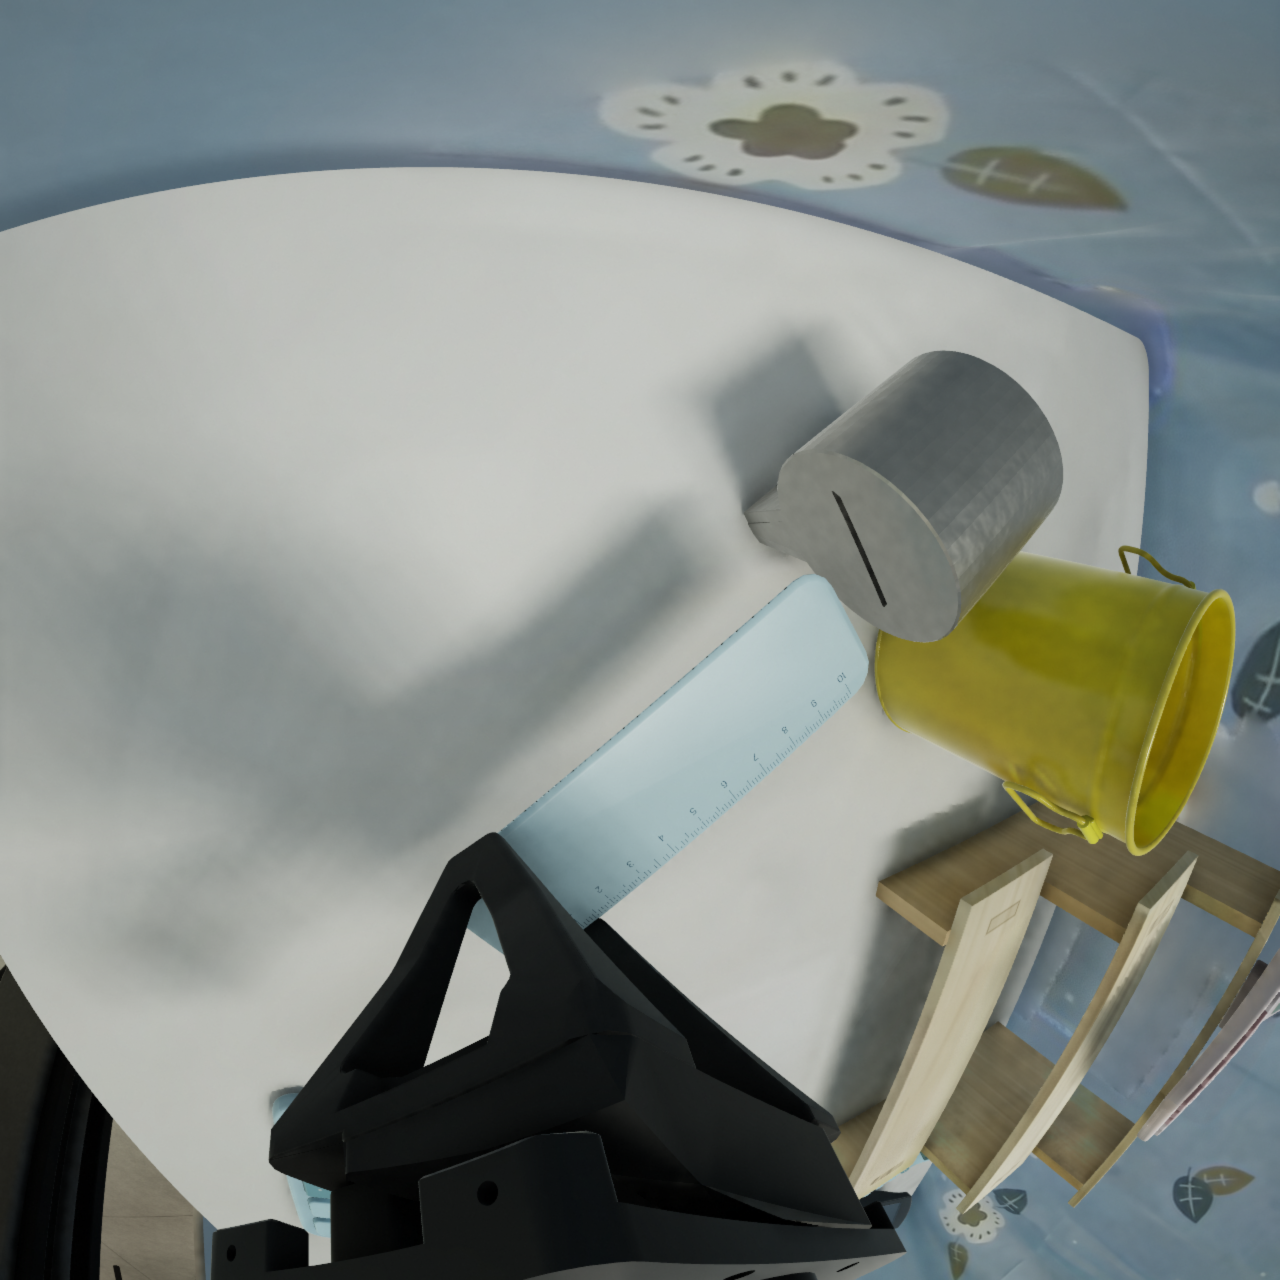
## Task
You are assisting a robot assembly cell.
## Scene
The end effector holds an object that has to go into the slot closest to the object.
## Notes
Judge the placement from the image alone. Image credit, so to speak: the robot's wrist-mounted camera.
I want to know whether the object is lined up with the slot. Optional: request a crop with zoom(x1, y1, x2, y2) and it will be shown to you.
zoom(590, 440, 1160, 1010)
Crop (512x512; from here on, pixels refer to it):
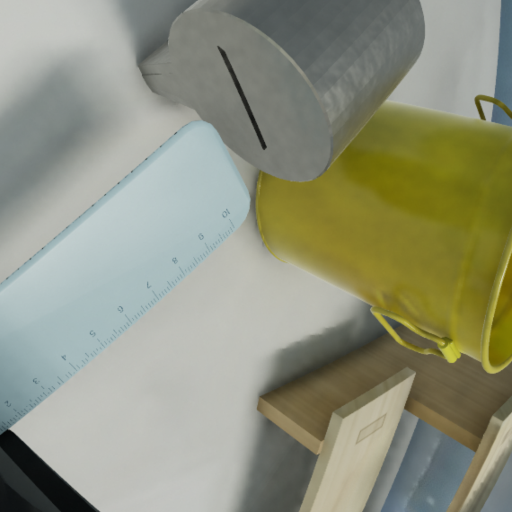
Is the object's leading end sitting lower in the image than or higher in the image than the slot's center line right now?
lower
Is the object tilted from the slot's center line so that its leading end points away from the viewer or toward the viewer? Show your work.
Leading end at (234, 161)
50 mm back along its center line: (99, 283)
If it were straight, that would be at (103, 285)
The difference has a component of 1.9 px away from the viewer
At about 0.54 px/mm, that's 1.9 / 0.54 = 3.5 mm
Its back end leans asin(3.5 / 50) = 4° that way, so its leading end points toward the viewer
Answer: toward
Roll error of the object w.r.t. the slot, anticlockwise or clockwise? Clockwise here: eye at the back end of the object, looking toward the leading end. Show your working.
Across its leading end, its midline runs from (211, 119) to (253, 200)
Matched to the slot, that would run from (213, 120) to (252, 199)
So it's rolled about 2° anticlockwise
Answer: anticlockwise
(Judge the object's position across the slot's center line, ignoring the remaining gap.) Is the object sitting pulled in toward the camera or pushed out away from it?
Pulled in toward the camera, 3.3 mm.
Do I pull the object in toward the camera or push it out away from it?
Push it out away from the camera, 3.3 mm.
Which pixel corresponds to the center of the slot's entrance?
(244, 100)
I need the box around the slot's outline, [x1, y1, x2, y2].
[218, 46, 265, 149]
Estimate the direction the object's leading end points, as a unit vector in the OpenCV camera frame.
[0.76, -0.64, 0.11]
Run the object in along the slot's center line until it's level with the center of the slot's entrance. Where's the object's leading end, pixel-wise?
(273, 122)
